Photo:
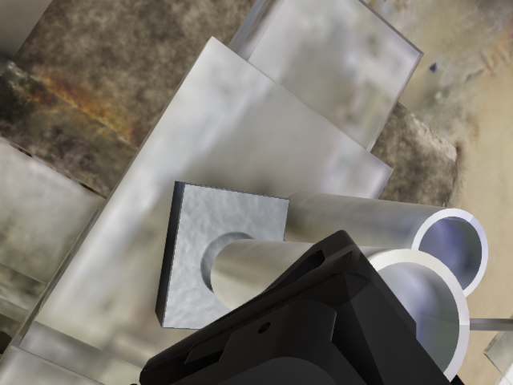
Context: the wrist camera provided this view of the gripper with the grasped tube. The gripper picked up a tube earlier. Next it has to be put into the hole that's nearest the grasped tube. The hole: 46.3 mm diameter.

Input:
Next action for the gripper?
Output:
Tilt the tube's back end 7 degrees toward the bottom of the picture, pivoting on its leading end. Shift the tube 1 mm toward the top of the picture. Then slide it straight in.
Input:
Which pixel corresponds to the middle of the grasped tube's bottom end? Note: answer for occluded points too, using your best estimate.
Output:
(245, 275)
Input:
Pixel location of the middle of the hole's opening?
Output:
(233, 265)
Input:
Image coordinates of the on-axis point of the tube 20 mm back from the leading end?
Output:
(255, 278)
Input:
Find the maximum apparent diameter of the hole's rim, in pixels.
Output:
68 px
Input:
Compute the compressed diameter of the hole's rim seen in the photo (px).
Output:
63 px
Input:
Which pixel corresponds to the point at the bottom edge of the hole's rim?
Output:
(233, 298)
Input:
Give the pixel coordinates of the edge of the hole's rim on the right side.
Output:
(265, 262)
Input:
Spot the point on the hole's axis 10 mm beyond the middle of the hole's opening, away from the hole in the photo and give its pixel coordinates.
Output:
(237, 267)
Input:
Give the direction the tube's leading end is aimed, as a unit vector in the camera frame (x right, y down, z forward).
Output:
[-0.31, 0.08, 0.95]
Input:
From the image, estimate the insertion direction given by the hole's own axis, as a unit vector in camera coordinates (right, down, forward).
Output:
[-0.32, -0.05, 0.94]
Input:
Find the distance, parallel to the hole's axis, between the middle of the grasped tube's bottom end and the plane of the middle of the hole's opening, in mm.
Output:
29 mm
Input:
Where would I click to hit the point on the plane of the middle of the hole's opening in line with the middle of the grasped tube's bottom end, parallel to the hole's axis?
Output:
(233, 266)
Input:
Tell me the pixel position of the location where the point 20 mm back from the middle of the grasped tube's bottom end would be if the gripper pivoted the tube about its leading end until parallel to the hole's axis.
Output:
(256, 282)
